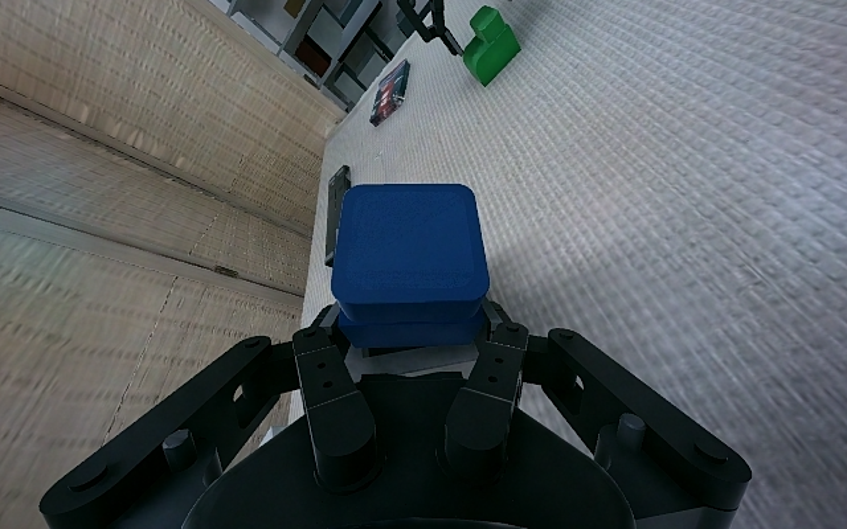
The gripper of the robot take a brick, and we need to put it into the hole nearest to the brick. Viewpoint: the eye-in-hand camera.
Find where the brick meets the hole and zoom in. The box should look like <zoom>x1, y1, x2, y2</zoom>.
<zoom>330, 180, 590, 440</zoom>
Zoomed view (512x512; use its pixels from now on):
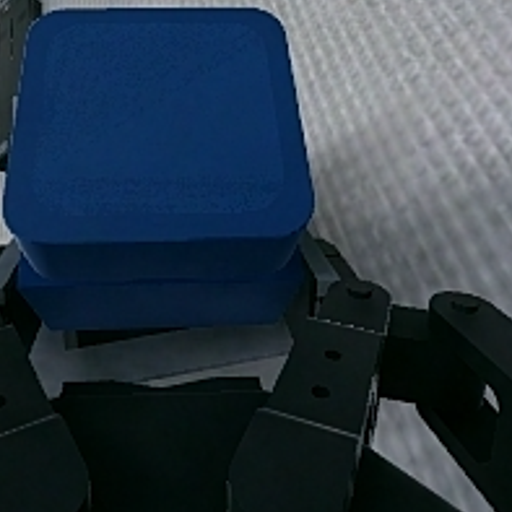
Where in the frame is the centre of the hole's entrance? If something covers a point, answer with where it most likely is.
[161, 235]
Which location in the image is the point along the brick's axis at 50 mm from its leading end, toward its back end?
[158, 131]
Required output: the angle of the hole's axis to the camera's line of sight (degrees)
33°
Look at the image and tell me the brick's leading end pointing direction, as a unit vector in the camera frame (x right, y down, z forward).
[-0.02, 0.51, 0.86]
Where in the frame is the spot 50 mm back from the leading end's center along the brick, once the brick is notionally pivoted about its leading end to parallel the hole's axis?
[160, 102]
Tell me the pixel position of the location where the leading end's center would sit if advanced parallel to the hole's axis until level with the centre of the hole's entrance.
[162, 237]
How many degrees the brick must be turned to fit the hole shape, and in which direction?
9° counterclockwise
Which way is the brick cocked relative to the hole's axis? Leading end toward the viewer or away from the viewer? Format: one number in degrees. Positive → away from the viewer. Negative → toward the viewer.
10
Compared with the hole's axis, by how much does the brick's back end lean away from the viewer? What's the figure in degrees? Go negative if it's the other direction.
-10
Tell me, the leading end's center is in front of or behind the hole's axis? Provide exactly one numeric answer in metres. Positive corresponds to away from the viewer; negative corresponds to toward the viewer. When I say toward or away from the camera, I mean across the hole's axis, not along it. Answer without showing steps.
-0.0009
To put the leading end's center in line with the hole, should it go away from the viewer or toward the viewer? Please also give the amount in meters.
away, 0.0009 m
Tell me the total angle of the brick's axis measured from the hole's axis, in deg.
10°
